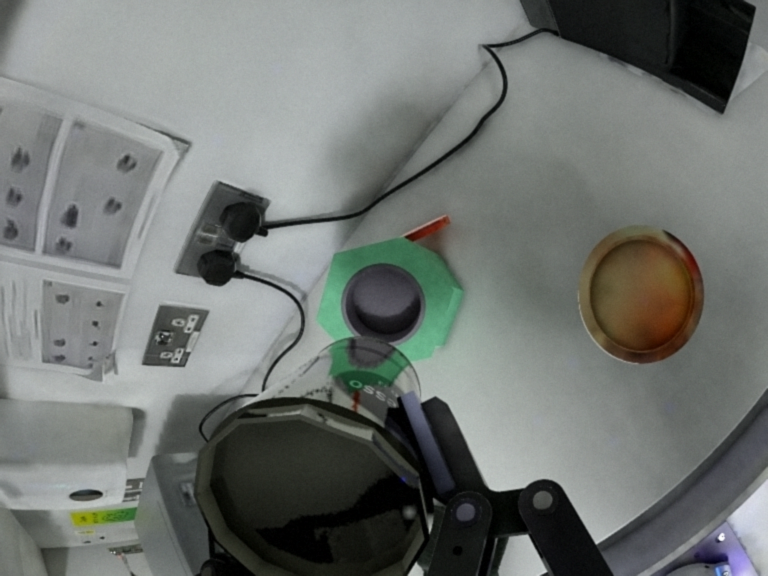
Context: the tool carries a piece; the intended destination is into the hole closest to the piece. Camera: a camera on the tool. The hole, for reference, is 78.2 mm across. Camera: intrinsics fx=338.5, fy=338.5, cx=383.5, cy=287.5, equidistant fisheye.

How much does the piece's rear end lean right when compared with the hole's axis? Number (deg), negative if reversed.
3
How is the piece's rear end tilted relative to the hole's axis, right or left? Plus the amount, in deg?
right, 3 degrees
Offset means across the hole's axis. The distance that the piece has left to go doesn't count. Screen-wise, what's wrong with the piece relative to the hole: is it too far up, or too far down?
It's too far down on the screen.
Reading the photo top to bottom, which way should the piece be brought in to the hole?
Toward the top
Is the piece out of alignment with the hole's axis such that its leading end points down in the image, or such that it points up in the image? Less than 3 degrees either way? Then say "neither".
down
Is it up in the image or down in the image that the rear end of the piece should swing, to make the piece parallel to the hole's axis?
down
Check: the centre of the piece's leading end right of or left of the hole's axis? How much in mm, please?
right, 4 mm
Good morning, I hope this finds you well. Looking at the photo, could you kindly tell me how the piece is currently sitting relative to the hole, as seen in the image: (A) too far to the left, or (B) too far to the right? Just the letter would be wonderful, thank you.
B
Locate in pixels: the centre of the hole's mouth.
(382, 306)
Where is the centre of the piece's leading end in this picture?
(361, 393)
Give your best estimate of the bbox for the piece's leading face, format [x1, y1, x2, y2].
[304, 336, 420, 445]
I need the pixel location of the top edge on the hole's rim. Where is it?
(382, 268)
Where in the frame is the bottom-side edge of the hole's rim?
(382, 343)
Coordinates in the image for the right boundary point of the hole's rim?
(420, 306)
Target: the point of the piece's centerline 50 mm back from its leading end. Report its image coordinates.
(348, 422)
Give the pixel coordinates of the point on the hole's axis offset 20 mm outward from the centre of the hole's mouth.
(380, 309)
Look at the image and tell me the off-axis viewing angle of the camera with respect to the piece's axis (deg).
19 degrees
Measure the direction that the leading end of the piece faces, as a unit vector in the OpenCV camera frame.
[0.06, 0.01, 1.00]
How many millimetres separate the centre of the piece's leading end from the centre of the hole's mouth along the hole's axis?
Can't tell exactly from nearly end-on: roughly 133 to 168 mm. A look from the side would settle it.
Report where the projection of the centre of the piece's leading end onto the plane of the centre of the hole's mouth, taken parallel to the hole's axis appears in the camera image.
(386, 338)
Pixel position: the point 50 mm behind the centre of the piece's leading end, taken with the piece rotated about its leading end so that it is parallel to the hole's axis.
(343, 432)
